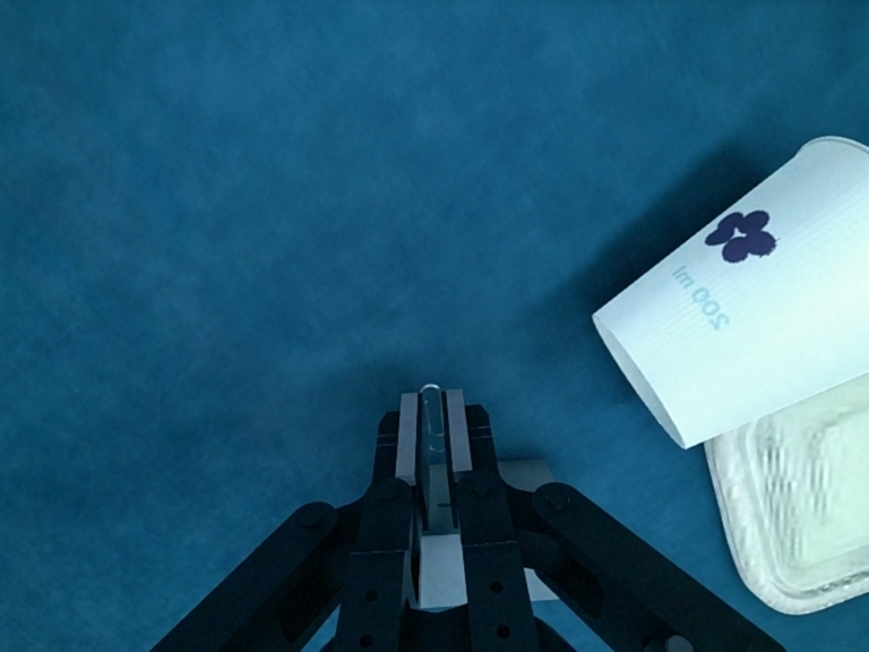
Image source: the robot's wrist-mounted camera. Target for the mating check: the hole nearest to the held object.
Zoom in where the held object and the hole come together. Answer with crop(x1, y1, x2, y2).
crop(280, 320, 510, 550)
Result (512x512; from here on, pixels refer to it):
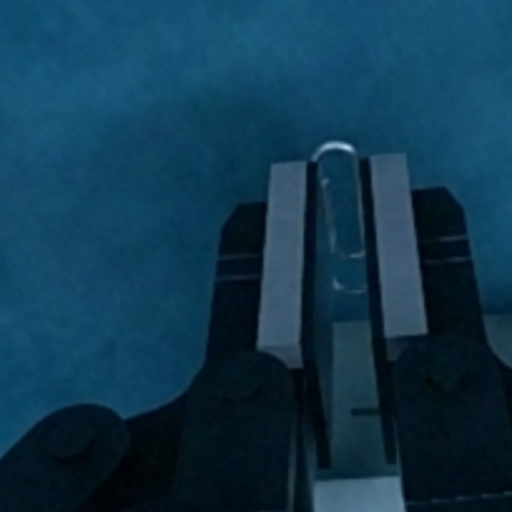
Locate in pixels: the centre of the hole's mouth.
(378, 411)
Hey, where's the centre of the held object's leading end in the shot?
(355, 292)
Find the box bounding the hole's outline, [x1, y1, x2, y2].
[350, 405, 407, 416]
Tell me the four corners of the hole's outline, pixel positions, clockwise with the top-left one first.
(350, 408), (405, 405), (407, 413), (351, 416)
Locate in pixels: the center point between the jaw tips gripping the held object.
(346, 240)
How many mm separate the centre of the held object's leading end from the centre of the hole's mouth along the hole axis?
21.2 mm
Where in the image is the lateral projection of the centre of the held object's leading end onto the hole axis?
(377, 291)
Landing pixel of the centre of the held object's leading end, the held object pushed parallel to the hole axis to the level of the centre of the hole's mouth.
(356, 412)
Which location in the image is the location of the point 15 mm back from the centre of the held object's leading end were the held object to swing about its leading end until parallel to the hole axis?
(354, 202)
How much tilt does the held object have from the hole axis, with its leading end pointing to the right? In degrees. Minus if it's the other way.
+5
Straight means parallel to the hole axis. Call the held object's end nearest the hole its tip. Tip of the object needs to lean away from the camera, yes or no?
No
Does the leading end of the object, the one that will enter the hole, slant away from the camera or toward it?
away
